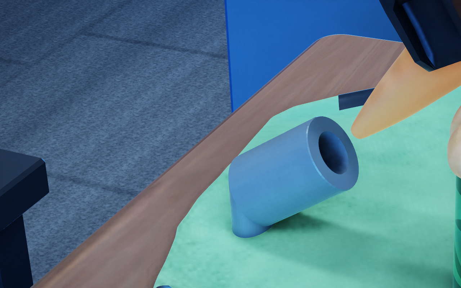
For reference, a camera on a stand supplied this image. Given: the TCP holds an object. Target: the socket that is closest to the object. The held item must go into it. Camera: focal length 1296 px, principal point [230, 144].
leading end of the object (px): [354, 134]
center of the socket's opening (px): [333, 152]
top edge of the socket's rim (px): [323, 131]
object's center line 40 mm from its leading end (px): [425, 73]
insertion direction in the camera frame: [-0.72, 0.37, 0.59]
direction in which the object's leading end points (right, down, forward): [-0.59, 0.55, 0.59]

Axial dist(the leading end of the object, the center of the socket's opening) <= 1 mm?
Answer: no
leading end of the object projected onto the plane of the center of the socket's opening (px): [332, 144]

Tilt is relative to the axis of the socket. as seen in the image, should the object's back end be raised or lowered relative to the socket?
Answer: it should be lowered.

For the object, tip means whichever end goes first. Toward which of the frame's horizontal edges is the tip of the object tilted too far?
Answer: Toward the bottom edge

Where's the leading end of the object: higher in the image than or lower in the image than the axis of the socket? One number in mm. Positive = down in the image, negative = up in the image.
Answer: -2.9

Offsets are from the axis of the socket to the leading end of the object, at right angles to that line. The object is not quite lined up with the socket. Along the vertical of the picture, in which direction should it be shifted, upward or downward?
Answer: Downward

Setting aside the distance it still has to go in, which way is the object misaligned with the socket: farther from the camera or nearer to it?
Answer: Farther

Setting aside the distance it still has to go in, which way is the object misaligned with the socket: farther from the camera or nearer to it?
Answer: Farther
